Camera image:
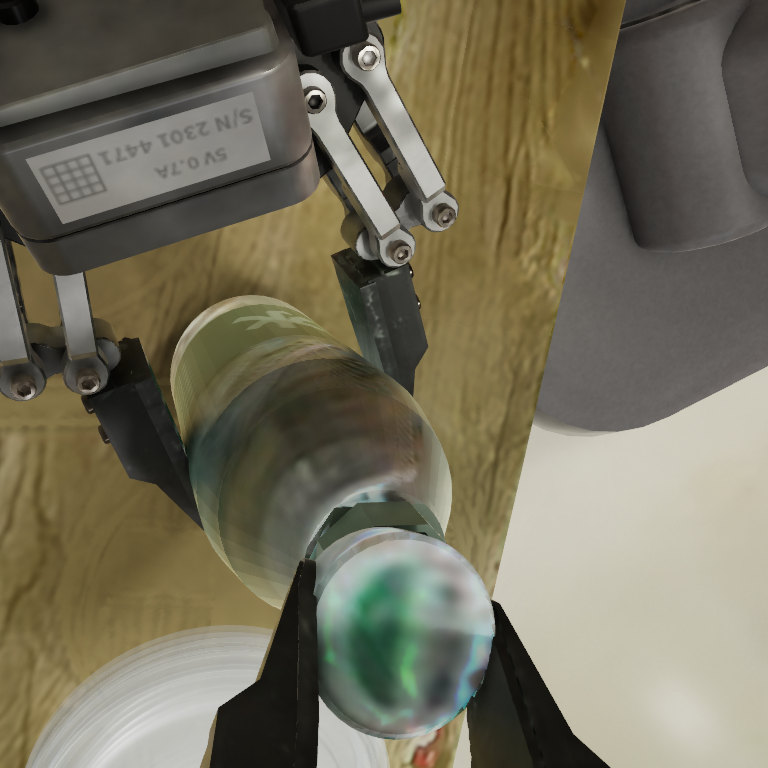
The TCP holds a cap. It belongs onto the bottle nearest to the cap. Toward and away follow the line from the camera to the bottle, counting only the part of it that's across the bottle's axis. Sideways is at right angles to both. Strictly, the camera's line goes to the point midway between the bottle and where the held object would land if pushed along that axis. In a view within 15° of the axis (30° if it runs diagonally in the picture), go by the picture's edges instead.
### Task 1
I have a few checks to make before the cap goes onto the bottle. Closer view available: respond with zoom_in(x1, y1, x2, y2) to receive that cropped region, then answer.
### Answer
zoom_in(150, 438, 480, 768)
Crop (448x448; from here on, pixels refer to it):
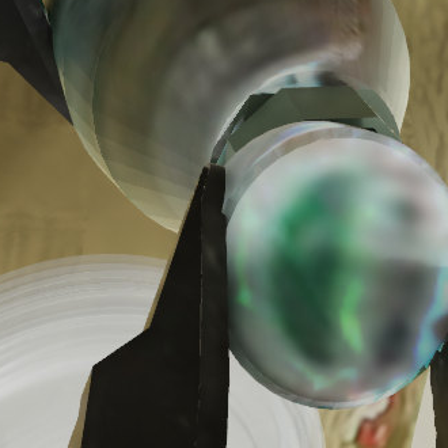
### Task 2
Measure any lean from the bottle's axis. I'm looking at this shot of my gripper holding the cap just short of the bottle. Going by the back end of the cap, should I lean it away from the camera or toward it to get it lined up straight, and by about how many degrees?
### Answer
Away from the camera, 17°
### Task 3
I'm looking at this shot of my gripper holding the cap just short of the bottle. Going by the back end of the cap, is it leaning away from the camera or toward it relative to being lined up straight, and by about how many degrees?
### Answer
Toward the camera, 17°
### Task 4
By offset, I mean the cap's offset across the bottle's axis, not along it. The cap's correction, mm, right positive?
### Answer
4.8 mm
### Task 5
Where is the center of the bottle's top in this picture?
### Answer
(334, 205)
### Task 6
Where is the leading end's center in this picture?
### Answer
(314, 246)
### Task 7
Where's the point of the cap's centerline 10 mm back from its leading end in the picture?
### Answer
(334, 262)
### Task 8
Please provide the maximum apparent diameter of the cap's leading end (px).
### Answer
256 px
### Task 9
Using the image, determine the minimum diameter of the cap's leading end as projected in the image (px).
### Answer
236 px
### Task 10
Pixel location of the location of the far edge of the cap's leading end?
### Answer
(383, 347)
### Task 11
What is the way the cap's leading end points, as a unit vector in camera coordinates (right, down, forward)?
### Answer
[-0.24, 0.08, 0.97]
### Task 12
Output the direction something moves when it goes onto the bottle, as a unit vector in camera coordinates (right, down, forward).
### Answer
[-0.29, -0.24, 0.93]
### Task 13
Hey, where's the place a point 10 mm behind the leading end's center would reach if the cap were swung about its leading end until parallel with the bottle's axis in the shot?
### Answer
(339, 289)
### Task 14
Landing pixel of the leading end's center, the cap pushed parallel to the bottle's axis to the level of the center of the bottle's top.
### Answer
(301, 225)
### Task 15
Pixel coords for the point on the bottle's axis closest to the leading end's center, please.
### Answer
(347, 225)
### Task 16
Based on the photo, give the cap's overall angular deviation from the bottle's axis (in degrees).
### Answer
19 degrees
